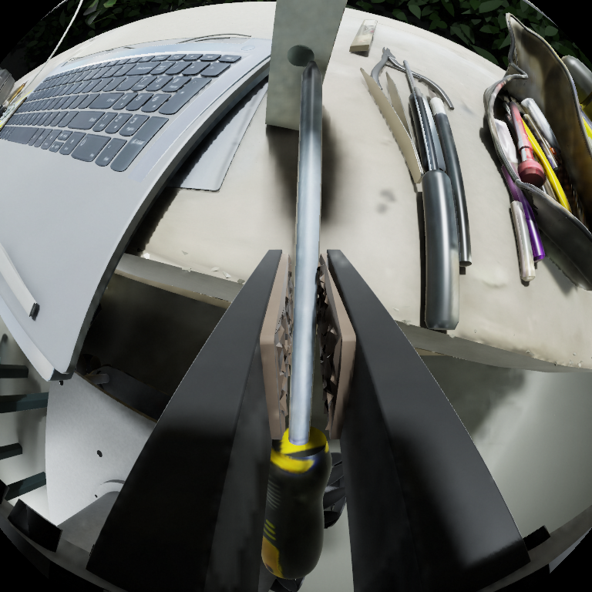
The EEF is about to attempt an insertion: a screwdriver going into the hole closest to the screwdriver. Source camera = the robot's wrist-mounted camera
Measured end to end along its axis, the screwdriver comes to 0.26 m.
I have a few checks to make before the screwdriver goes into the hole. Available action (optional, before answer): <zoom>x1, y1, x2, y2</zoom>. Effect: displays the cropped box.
<zoom>270, 30, 370, 130</zoom>
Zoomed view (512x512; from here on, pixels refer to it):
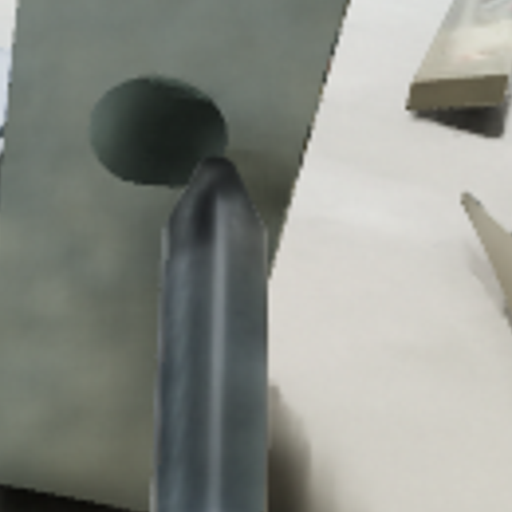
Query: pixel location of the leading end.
(216, 160)
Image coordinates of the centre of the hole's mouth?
(157, 134)
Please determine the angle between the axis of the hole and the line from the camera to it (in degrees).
27°
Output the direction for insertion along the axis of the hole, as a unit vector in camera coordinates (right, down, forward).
[0.19, -0.96, 0.20]
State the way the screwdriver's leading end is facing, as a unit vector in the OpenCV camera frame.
[0.04, -0.99, -0.11]
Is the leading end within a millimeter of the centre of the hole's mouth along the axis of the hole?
Yes
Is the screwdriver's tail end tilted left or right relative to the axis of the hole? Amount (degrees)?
Right, 14°
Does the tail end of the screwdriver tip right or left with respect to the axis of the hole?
Right
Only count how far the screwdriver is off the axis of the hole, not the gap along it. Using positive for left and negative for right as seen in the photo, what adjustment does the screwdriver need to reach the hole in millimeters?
+5.0 mm
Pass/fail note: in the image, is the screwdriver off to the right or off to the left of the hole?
Off to the right
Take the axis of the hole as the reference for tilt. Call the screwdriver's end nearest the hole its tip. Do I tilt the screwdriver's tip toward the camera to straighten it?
No.
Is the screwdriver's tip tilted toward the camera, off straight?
Yes.
